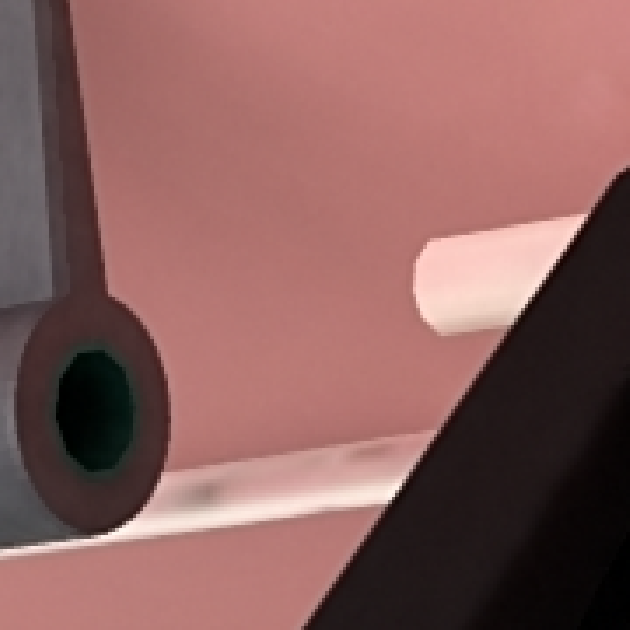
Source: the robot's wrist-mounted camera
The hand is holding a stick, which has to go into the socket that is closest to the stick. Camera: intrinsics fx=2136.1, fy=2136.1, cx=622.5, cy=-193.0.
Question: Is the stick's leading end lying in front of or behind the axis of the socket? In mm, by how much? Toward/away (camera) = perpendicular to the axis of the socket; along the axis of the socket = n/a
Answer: 2 mm behind
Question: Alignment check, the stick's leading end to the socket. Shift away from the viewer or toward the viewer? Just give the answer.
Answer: toward
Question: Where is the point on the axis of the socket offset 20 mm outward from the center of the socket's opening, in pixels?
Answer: x=364, y=365
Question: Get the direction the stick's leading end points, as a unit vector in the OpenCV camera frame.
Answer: [-0.87, 0.23, 0.43]
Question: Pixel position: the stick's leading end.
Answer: x=437, y=288
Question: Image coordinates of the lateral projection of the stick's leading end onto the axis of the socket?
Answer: x=427, y=354
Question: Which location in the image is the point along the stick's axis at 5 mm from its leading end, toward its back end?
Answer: x=509, y=276
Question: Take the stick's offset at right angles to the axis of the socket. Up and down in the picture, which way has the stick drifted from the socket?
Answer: Up
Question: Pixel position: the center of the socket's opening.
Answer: x=96, y=410
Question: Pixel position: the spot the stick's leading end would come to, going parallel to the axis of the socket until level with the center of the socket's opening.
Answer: x=112, y=347
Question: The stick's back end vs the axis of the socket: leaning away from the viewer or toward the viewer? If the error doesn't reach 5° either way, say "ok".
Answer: ok
